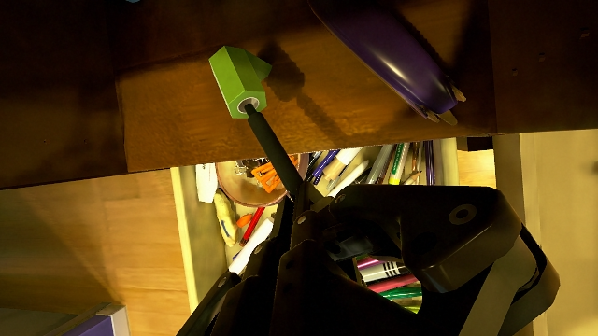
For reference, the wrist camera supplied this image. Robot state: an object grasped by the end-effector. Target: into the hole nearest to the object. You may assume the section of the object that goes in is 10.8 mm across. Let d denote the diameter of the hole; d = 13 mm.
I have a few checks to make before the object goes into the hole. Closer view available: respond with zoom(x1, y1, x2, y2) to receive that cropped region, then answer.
zoom(200, 70, 300, 170)
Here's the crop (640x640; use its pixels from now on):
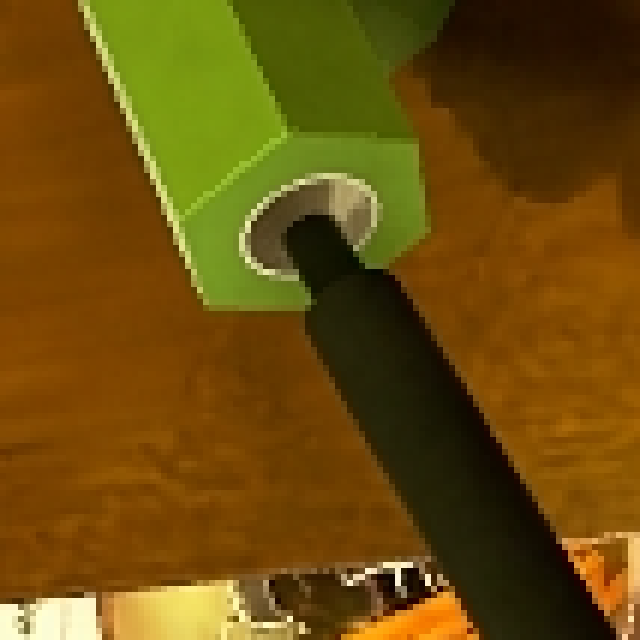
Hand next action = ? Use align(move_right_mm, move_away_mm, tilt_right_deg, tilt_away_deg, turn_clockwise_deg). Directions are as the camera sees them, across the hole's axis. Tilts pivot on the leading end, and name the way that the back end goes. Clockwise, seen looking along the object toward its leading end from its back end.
align(0.4, 0.0, -5, 0, 0)
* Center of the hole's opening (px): [310, 227]
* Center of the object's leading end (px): [308, 233]
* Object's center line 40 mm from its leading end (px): [493, 545]
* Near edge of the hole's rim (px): [292, 188]
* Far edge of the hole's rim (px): [327, 265]
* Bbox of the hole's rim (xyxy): [247, 180, 372, 273]
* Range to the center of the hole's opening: 19.6 cm
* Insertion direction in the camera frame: [-0.41, -0.82, 0.40]
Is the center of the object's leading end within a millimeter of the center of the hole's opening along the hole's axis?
Yes
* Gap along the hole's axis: 0.5 mm
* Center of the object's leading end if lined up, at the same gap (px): [312, 231]
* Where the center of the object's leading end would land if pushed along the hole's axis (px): [306, 229]
